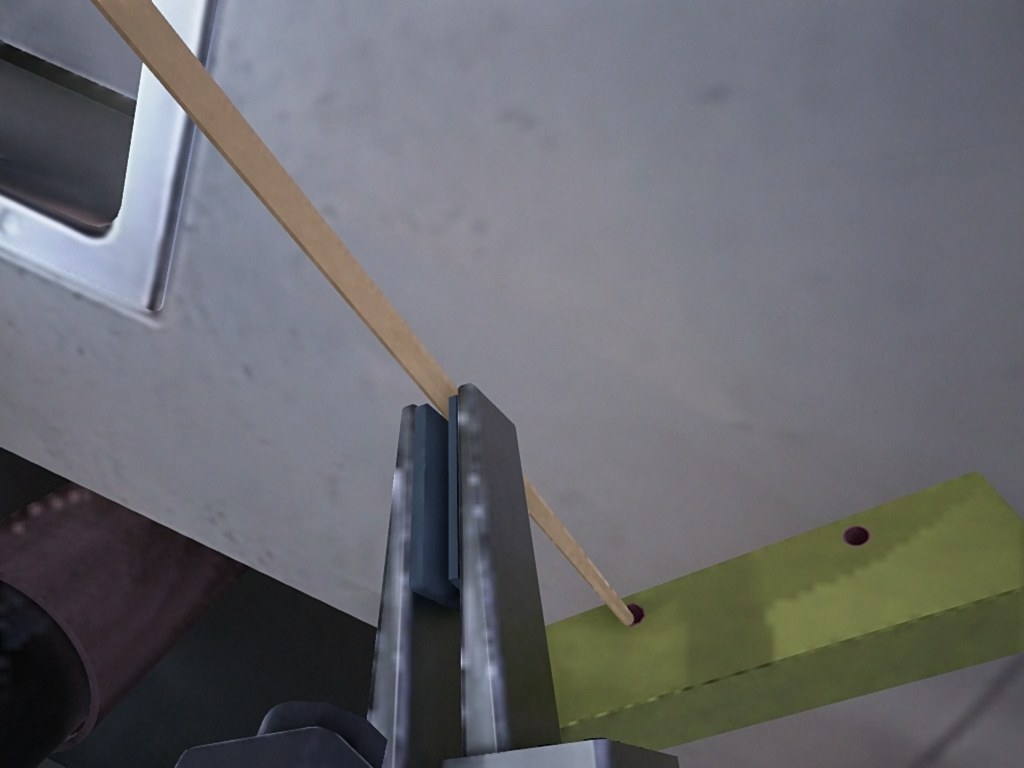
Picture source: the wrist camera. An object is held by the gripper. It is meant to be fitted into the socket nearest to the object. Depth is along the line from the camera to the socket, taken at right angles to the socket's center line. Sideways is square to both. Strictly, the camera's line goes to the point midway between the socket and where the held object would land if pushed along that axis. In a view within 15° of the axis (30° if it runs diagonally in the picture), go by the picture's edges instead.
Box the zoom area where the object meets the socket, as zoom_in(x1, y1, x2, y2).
zoom_in(560, 550, 660, 650)
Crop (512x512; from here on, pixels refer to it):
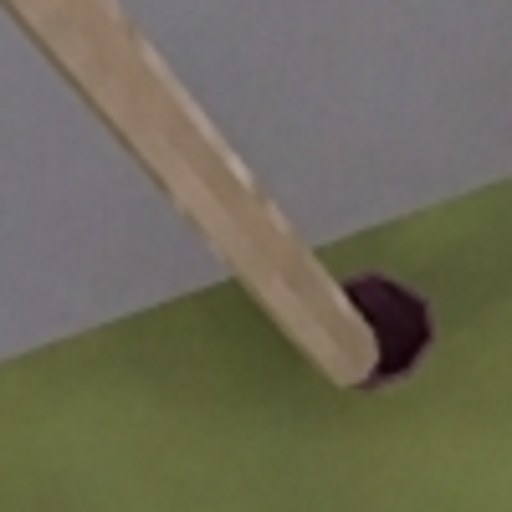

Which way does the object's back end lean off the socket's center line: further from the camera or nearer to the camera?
Nearer
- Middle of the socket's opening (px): (379, 326)
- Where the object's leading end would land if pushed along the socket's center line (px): (355, 358)
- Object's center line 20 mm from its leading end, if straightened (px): (208, 177)
